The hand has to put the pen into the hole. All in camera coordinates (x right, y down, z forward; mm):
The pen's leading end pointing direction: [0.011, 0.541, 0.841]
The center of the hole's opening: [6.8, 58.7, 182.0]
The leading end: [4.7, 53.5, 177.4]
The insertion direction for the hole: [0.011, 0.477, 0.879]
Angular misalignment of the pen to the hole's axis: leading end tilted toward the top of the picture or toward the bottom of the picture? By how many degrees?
down, 4°

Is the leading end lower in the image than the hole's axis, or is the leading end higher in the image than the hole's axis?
higher

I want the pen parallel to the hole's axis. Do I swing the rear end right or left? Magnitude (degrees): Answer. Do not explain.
0°

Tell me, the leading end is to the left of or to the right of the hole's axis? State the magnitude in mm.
left, 2.1 mm
